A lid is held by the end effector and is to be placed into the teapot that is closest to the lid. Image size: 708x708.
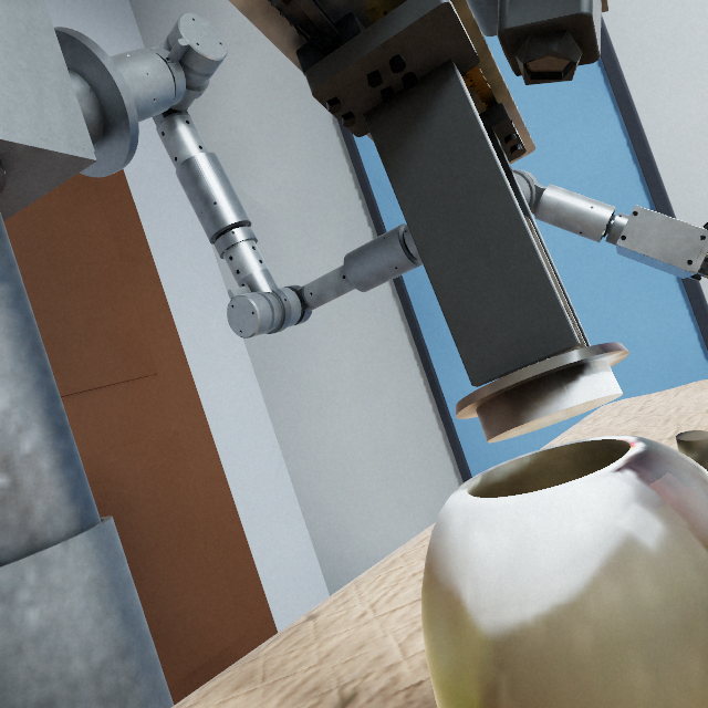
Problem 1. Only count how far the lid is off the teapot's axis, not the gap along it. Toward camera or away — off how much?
9 mm away from the camera.
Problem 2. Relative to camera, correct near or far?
Near
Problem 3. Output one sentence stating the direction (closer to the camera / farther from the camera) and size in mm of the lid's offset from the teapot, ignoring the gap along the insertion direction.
The lid is 9 mm farther from the camera.
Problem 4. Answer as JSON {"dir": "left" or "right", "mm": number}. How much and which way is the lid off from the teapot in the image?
{"dir": "right", "mm": 6}
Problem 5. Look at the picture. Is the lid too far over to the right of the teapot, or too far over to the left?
right
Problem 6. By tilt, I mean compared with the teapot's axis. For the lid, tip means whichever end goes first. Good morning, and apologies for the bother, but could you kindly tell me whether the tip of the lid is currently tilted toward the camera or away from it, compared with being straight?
Toward
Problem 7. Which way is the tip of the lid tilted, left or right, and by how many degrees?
Right, 3 degrees
